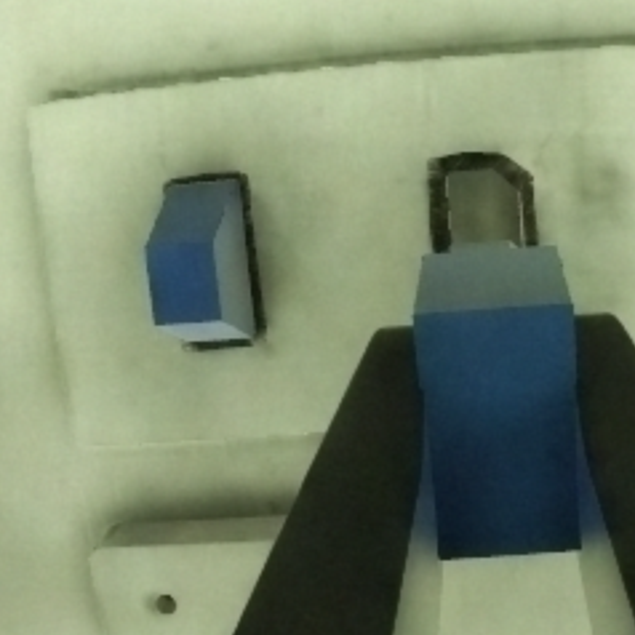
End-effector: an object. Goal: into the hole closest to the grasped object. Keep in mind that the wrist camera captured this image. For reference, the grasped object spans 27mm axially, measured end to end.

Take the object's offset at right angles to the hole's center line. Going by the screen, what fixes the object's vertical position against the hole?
Bring it higher
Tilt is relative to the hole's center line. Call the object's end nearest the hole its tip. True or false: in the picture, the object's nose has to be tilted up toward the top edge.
False
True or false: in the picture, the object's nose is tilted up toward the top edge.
True
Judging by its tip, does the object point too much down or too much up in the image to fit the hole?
up
